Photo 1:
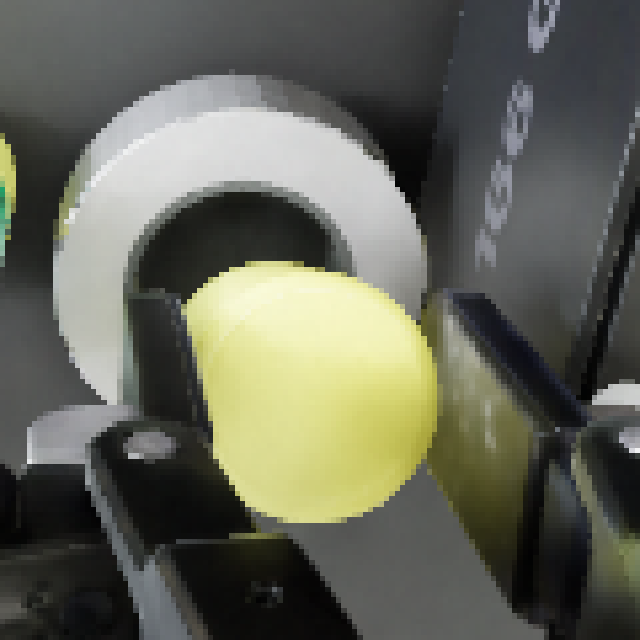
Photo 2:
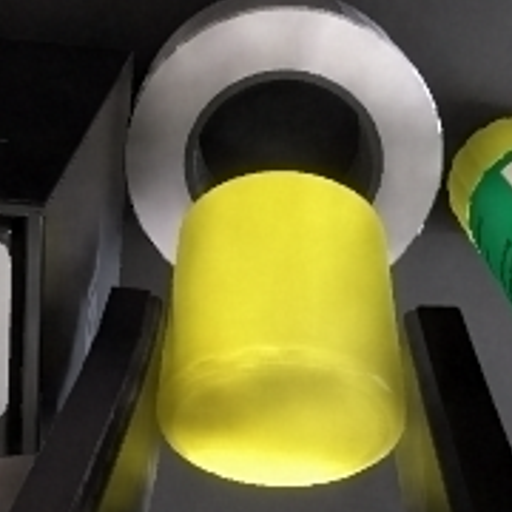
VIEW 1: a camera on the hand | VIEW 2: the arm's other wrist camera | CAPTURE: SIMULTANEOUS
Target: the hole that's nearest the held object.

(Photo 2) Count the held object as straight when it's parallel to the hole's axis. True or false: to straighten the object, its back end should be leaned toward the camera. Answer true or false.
true

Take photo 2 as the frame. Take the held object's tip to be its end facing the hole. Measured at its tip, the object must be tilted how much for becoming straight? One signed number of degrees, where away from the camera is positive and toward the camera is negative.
+21°

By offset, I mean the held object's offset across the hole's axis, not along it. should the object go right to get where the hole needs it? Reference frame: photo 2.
yes

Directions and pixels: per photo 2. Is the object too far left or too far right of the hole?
left

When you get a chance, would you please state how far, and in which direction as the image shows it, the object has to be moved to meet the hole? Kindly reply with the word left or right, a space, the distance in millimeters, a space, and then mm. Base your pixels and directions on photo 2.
right 2 mm

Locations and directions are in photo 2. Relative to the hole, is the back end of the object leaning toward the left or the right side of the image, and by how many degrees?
Toward the left side, 5 degrees

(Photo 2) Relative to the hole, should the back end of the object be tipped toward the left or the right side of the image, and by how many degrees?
Toward the right side, 5 degrees
